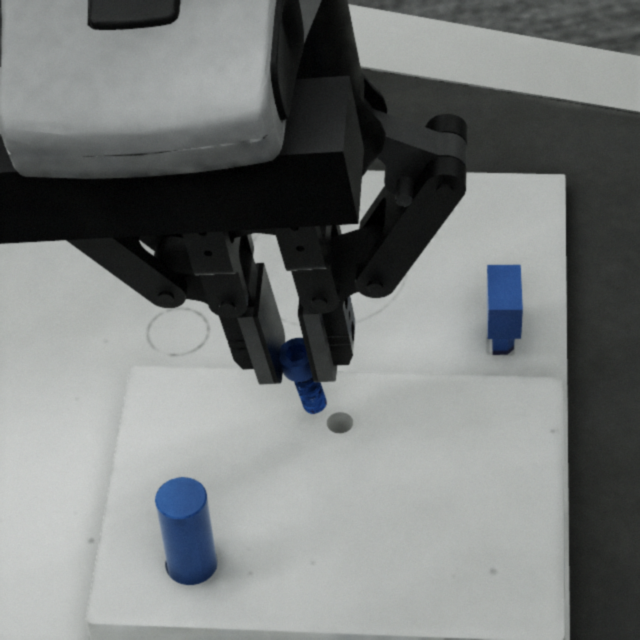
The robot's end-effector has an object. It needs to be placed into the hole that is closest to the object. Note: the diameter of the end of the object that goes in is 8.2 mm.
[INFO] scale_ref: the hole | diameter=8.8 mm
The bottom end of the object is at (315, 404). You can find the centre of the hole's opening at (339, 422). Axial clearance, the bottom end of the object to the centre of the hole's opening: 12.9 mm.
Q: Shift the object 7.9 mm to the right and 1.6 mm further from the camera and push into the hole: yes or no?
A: No. Swing the object's top 10° to the right, pivoting on its leading end. Then make that move, and guide it straight in.
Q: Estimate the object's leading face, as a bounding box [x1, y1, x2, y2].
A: [303, 394, 327, 413]
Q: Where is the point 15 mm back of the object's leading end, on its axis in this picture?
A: (305, 376)
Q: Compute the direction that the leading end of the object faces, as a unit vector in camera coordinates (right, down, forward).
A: [0.21, 0.64, 0.74]
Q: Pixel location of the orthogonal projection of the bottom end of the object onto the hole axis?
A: (338, 398)
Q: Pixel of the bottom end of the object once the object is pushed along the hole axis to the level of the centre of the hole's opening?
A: (316, 427)
